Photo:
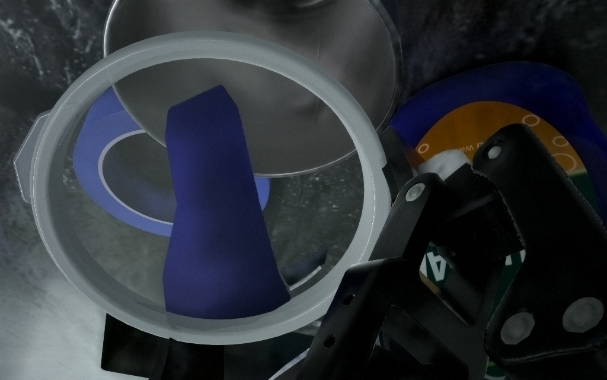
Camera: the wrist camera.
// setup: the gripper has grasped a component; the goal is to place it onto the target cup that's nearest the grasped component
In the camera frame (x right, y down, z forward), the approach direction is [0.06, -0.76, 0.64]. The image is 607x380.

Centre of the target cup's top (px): (252, 80)
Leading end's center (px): (215, 207)
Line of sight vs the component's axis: 32°
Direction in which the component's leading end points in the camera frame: [-0.04, -0.50, 0.87]
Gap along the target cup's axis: 39.1 mm
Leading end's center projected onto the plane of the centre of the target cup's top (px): (234, 108)
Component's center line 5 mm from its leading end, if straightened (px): (212, 222)

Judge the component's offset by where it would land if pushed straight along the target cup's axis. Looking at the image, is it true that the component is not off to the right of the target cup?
Yes

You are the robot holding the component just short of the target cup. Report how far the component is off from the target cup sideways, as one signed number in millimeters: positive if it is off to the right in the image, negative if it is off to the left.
-3.9 mm

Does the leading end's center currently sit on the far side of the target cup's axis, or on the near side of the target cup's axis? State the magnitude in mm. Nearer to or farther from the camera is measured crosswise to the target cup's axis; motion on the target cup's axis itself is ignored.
Far side, 12.8 mm

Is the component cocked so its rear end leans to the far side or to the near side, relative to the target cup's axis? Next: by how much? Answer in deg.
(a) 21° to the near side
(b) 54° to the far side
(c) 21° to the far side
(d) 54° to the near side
a

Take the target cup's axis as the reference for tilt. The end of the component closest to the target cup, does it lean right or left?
It leans left.
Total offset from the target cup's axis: 13.4 mm
